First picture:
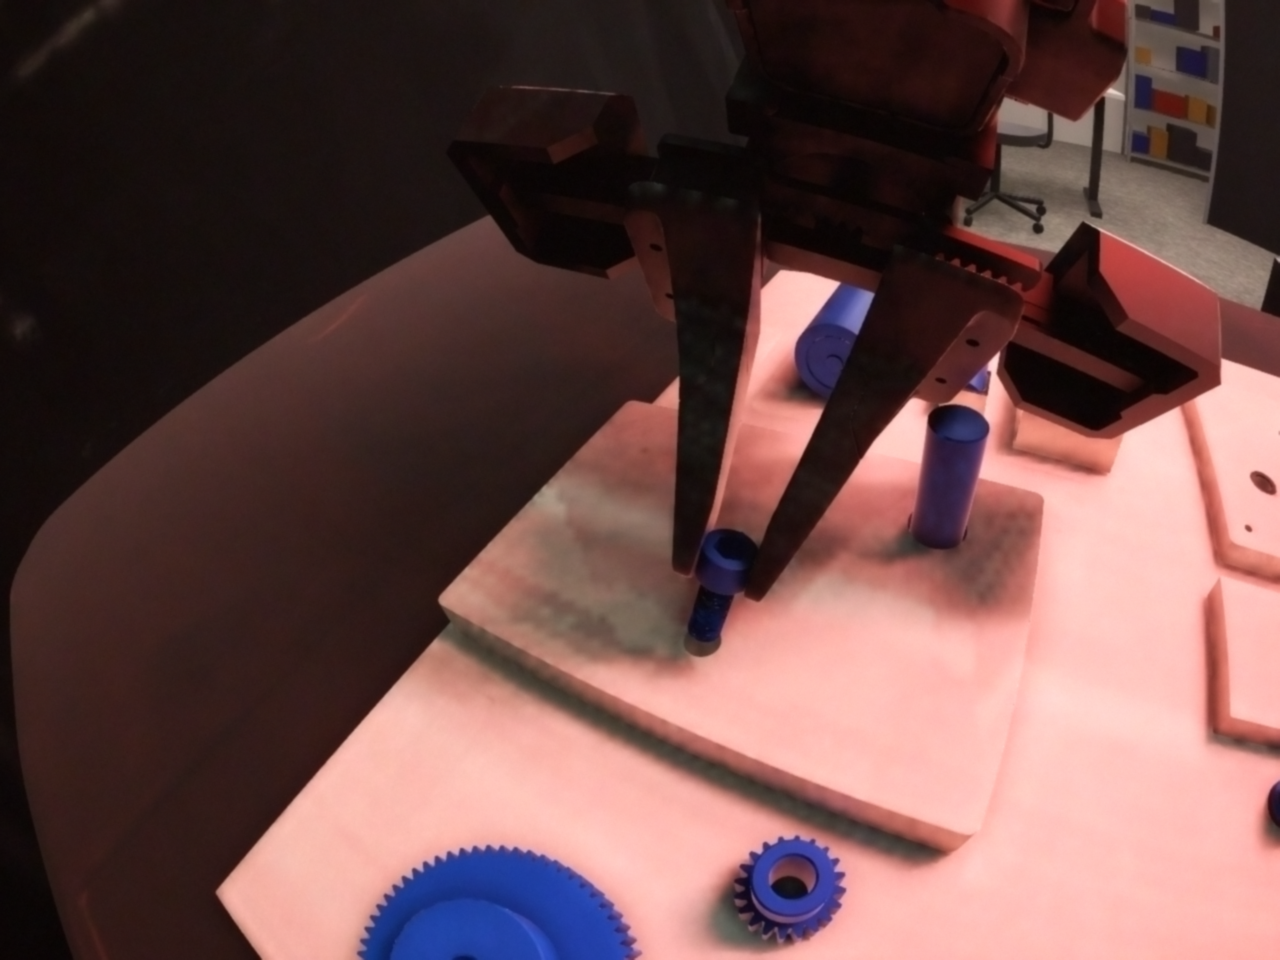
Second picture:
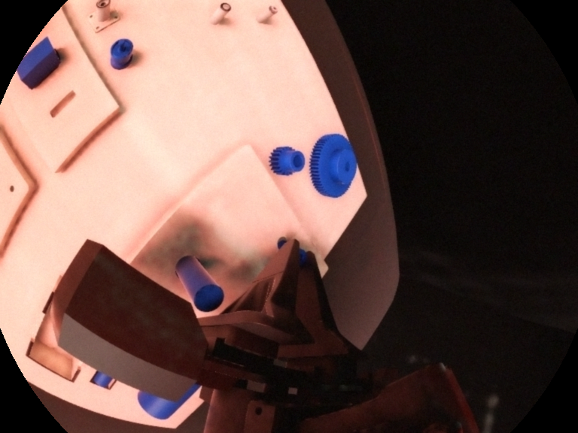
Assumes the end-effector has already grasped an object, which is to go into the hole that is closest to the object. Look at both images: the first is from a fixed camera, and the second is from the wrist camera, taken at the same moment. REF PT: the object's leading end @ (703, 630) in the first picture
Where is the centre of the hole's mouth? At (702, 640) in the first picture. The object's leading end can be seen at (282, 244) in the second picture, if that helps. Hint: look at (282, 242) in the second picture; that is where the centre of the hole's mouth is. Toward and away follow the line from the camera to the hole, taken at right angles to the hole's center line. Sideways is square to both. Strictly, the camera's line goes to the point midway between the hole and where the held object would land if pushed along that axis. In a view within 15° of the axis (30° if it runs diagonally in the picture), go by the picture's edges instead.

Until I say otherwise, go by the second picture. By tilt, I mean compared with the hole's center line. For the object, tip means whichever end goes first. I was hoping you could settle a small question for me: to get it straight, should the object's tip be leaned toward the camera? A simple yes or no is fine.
Yes
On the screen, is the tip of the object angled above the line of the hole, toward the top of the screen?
Yes
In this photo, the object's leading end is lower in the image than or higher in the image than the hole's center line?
Lower
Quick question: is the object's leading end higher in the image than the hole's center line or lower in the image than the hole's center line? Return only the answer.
Lower
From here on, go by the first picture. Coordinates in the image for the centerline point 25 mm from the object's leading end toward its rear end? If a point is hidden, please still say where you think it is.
(727, 557)
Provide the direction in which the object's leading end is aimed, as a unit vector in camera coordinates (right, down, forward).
[-0.13, 0.78, 0.61]
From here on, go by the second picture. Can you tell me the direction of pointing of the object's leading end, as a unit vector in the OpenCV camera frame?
[-0.40, -0.19, 0.90]
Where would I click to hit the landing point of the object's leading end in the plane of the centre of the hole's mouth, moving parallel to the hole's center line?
(280, 244)
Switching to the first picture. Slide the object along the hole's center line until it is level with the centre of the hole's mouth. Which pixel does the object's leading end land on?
(704, 634)
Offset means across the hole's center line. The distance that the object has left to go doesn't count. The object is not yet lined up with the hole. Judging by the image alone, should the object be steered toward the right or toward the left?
Toward the left
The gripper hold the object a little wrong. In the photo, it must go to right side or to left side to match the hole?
Left side
